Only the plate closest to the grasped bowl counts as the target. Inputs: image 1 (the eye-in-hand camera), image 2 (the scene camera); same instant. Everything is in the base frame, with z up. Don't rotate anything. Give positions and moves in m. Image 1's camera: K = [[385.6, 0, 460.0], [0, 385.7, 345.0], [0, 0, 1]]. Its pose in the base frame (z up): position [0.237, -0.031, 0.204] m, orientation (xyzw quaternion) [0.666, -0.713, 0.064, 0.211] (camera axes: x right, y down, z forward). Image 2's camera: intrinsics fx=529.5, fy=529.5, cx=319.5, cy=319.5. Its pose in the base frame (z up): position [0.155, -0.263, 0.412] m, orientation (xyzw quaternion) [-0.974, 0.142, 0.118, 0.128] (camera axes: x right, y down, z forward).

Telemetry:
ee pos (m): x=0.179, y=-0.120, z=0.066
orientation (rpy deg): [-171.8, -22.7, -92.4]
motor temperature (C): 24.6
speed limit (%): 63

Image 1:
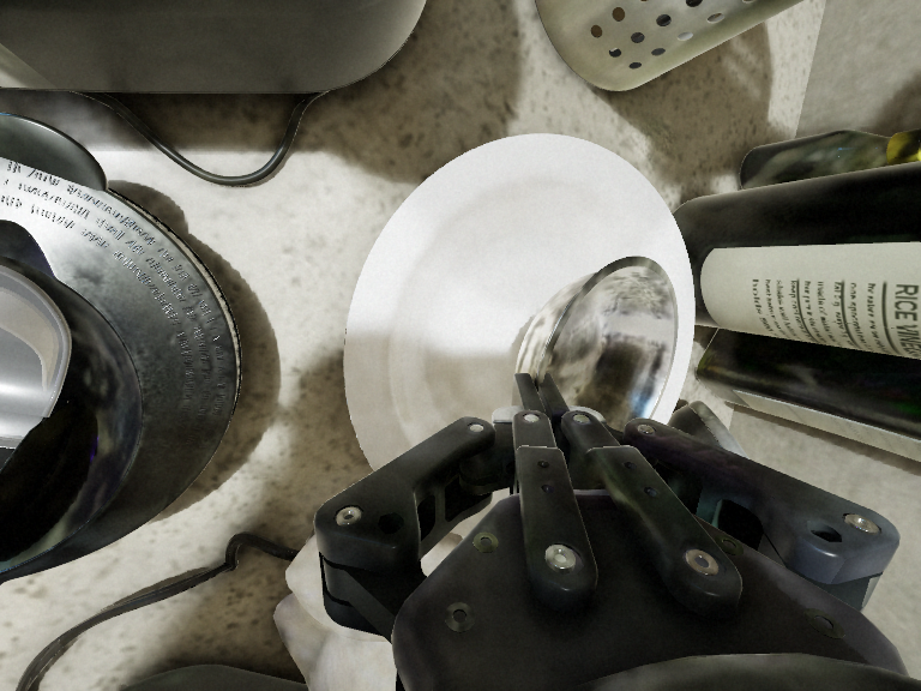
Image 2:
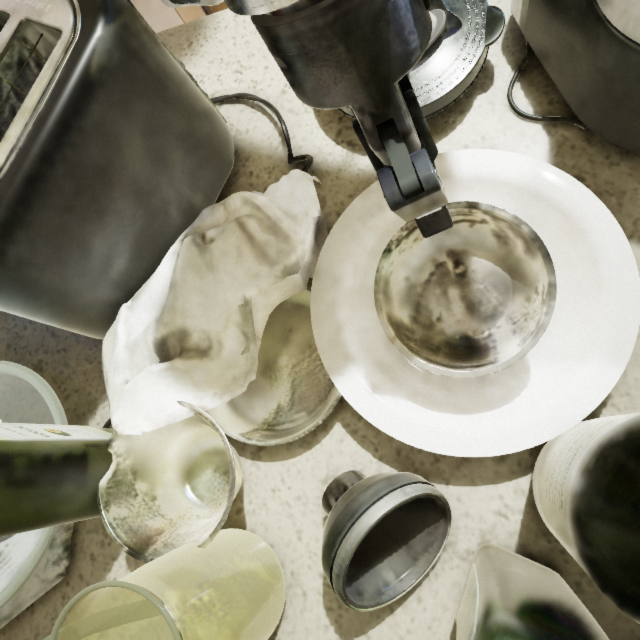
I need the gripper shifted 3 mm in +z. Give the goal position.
x=0.179, y=-0.120, z=0.069
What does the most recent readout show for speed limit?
63%
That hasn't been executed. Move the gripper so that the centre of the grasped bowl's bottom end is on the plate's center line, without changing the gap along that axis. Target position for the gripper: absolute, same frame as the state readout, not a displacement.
x=0.179, y=-0.119, z=0.066
